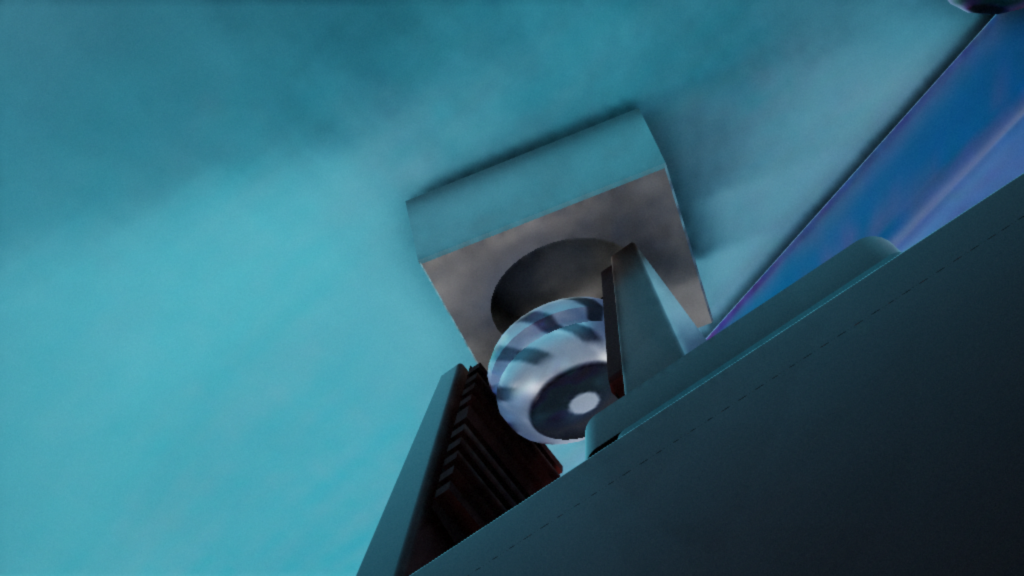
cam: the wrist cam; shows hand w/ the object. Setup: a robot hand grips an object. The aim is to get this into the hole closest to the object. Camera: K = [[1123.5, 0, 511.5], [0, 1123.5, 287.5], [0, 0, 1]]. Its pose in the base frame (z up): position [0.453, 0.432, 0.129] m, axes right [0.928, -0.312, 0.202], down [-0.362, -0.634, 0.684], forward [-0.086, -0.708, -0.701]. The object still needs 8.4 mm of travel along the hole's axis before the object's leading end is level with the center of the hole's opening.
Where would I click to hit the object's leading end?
[557, 341]

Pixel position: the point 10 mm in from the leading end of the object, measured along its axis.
[579, 392]

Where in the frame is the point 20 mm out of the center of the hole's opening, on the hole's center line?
[601, 397]

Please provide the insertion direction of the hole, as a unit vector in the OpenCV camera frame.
[-0.20, -0.68, 0.70]

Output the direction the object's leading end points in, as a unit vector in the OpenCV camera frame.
[-0.28, -0.67, 0.69]

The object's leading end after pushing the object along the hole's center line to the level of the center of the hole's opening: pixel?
[544, 301]

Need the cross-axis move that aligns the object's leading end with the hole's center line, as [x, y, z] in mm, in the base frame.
[3.4, -0.9, 0.0]

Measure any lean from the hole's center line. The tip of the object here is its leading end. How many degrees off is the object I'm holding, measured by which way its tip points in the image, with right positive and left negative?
-4.6°

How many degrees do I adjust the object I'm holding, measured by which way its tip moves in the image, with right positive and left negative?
4.6°

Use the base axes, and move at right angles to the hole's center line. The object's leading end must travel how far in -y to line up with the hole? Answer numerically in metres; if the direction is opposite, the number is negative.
+0.0009

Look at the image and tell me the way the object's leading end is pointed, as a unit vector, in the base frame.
[-0.08, 0.02, -1.00]

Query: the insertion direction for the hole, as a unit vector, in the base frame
[0.00, 0.00, -1.00]

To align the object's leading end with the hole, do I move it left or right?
Right

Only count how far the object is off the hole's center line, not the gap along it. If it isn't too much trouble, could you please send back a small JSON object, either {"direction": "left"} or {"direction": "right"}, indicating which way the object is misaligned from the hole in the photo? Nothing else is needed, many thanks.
{"direction": "left"}
